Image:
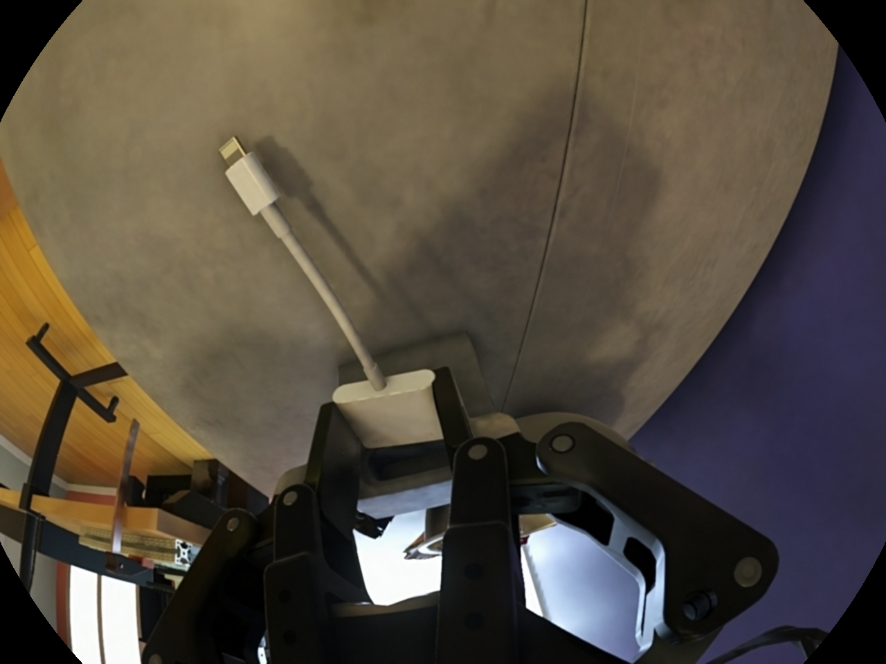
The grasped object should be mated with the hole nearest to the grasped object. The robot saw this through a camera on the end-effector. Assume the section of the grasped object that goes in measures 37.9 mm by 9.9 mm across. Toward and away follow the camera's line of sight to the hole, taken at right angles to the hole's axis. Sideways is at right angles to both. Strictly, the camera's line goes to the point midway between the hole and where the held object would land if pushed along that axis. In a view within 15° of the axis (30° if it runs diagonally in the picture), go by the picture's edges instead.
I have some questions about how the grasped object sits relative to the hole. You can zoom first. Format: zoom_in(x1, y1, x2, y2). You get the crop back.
zoom_in(200, 10, 700, 510)
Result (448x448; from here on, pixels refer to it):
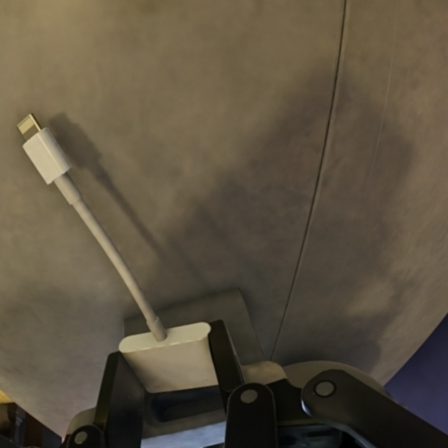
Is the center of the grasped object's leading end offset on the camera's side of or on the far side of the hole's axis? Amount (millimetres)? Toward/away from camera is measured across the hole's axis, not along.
far side, 7.4 mm
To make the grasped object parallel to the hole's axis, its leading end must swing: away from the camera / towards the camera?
away
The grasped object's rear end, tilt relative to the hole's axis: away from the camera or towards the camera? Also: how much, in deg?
away, 14°
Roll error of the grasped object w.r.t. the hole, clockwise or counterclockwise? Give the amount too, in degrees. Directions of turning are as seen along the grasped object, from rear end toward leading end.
clockwise, 11°
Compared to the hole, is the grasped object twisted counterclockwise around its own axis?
no
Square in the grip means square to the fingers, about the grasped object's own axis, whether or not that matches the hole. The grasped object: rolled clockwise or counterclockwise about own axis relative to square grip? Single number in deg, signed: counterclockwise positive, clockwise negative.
-11
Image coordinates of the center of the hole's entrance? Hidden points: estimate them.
(196, 399)
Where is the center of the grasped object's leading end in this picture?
(186, 381)
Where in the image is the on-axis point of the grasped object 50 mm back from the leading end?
(134, 291)
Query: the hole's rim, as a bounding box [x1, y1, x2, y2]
[150, 376, 244, 422]
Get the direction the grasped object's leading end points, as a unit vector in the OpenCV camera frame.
[0.28, 0.78, 0.57]
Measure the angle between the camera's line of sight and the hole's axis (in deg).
24°
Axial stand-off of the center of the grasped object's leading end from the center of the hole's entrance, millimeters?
4.9 mm
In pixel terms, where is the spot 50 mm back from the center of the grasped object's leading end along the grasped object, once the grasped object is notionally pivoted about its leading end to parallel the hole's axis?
(145, 313)
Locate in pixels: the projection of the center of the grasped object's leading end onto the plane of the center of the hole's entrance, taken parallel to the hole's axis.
(189, 386)
